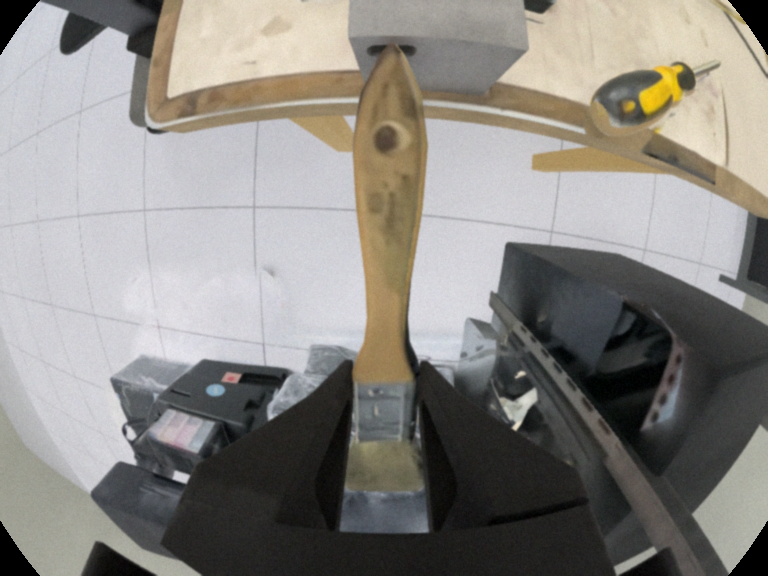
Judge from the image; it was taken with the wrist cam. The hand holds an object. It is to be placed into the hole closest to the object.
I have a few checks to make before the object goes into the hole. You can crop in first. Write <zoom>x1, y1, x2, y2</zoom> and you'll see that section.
<zoom>280, 0, 490, 210</zoom>
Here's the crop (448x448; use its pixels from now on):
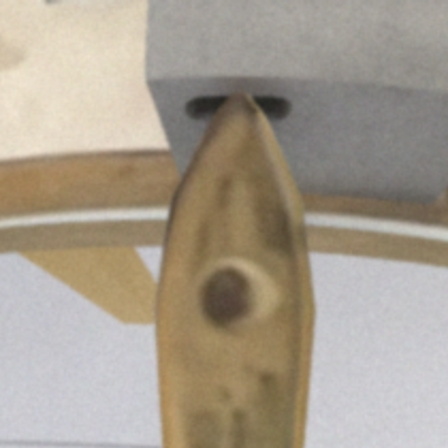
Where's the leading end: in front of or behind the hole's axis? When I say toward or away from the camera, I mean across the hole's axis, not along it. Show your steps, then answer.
Leading end at [239, 97], hole at [237, 108]
Gap along the axis ≈ 1.0 mm
Pushed straight in, it lands at [239, 91]
Its miss has a component of 17.0 px toward the viewer
Scale that way ≈ 2.59 px/mm
Offset = 17.0 / 2.59 = 6.6 mm
=> In front
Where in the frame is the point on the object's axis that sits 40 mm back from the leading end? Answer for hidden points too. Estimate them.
[236, 347]
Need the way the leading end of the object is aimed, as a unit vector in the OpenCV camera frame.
[0.01, -0.95, -0.31]
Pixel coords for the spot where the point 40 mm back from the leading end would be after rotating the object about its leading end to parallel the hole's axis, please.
[236, 347]
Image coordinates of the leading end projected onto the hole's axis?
[237, 114]
